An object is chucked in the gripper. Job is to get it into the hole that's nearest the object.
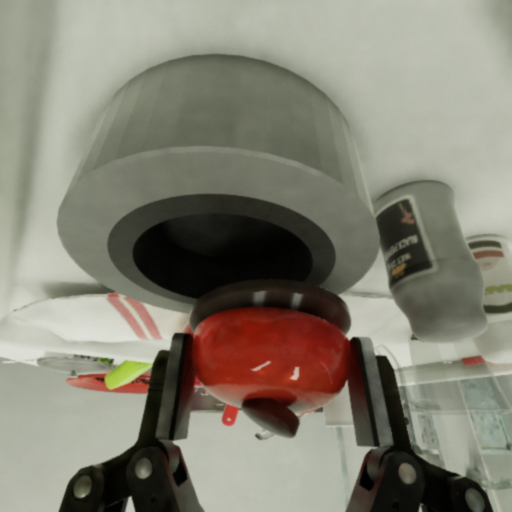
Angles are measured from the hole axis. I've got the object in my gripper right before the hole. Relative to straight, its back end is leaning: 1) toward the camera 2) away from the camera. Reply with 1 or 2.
1
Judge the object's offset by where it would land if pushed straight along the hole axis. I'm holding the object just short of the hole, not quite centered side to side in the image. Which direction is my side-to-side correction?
Leftward.
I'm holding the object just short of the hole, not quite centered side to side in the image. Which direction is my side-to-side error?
Rightward.
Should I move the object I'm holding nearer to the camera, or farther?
I should move it nearer.
